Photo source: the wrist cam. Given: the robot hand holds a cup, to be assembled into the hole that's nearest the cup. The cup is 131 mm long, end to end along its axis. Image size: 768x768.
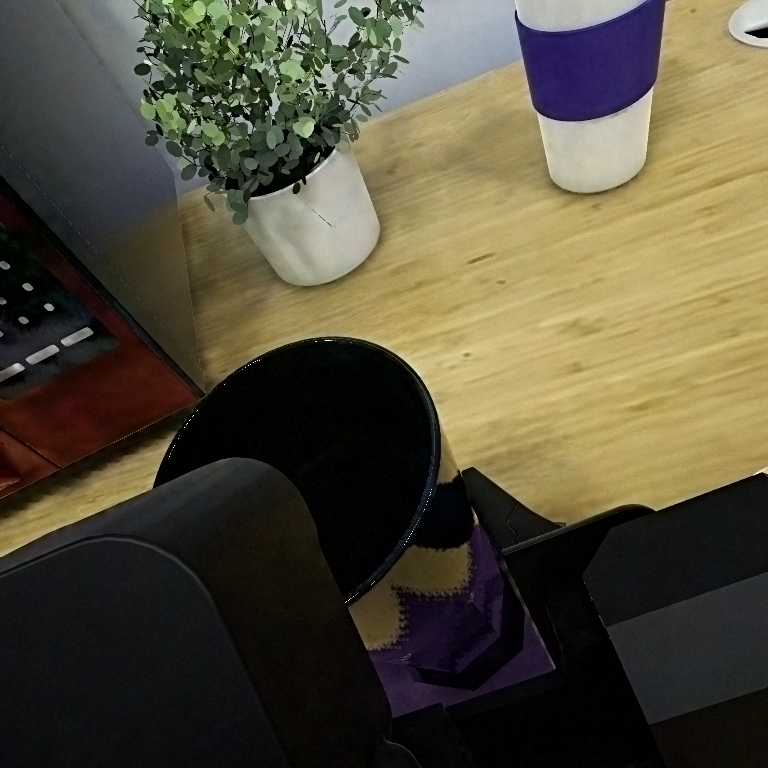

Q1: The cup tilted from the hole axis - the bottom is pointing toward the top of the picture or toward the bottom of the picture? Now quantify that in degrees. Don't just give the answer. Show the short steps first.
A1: Bottom at (441, 603)
50 mm back along its center line: (399, 566)
If it were straight, that would be at (406, 560)
The difference has a component of 5.3 px toward the bottom of the picture
At about 2.87 px/mm, that's 5.3 / 2.87 = 1.8 mm
Its top leans asin(1.8 / 50) = 2° that way, so its bottom points toward the top of the picture
Answer: 2 deg up

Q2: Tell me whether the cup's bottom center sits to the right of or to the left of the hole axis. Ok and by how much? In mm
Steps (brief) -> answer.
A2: Bottom at (441, 603), hole at (453, 609)
Gap along the axis ≈ 2.1 mm
Pushed straight in, it lands at (442, 604)
Its miss has a component of 10.0 px left
Scale that way ≈ 2.42 px/mm
Offset = 10.0 / 2.42 = 4.1 mm
Answer: 4.1 mm left

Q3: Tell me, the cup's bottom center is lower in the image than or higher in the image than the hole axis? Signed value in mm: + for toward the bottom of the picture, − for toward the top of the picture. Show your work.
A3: Bottom at (441, 603), hole at (453, 609)
Gap along the axis ≈ 2.1 mm
Pushed straight in, it lands at (442, 604)
Its miss has a component of 6.0 px toward the top of the picture
Scale that way ≈ 2.53 px/mm
Offset = 6.0 / 2.53 = 2.4 mm
Answer: -2.4

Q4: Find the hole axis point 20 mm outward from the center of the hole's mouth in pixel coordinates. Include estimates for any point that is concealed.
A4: (441, 594)

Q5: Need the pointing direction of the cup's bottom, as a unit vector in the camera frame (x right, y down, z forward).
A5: [0.36, 0.53, 0.77]
